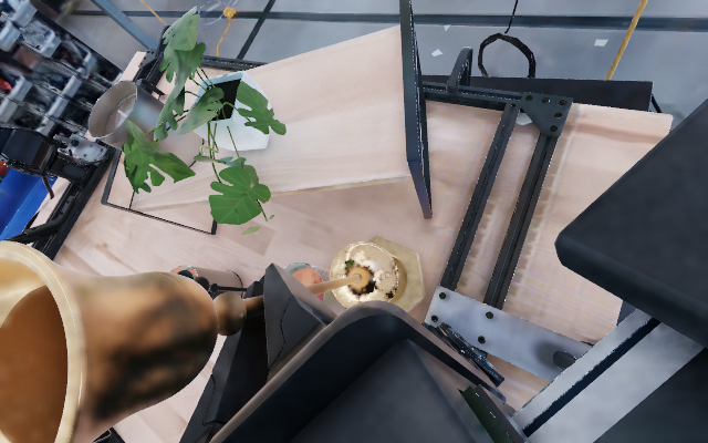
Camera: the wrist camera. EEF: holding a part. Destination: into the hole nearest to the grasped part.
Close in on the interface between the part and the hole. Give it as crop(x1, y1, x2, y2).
crop(130, 43, 530, 443)
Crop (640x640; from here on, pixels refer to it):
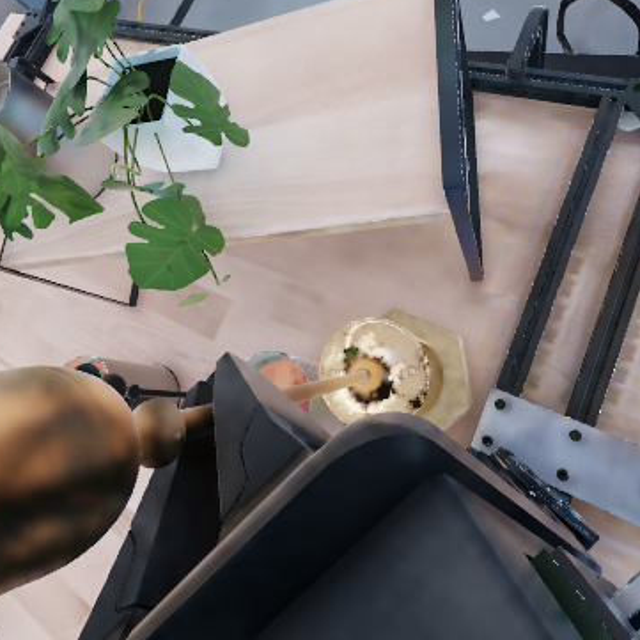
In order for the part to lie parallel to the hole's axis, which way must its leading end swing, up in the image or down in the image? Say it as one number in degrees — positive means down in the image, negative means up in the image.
8
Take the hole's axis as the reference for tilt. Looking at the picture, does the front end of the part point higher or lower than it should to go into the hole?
higher
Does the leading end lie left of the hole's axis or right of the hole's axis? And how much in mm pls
3.3 mm right
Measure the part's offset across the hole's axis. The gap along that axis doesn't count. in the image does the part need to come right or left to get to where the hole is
left
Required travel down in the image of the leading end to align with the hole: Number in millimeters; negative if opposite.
-5.7
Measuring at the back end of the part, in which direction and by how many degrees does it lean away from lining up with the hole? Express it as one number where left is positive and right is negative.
-5°
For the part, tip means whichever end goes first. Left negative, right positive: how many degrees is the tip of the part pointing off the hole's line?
-5°
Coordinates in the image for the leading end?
x=373, y=373
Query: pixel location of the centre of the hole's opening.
x=400, y=376
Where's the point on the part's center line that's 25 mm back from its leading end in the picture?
x=365, y=375
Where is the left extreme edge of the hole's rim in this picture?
x=359, y=377
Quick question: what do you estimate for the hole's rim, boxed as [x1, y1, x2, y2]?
[359, 334, 443, 421]
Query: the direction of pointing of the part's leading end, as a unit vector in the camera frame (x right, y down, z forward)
[0.22, 0.15, 0.96]
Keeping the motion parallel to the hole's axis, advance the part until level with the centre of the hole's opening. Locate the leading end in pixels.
x=404, y=383
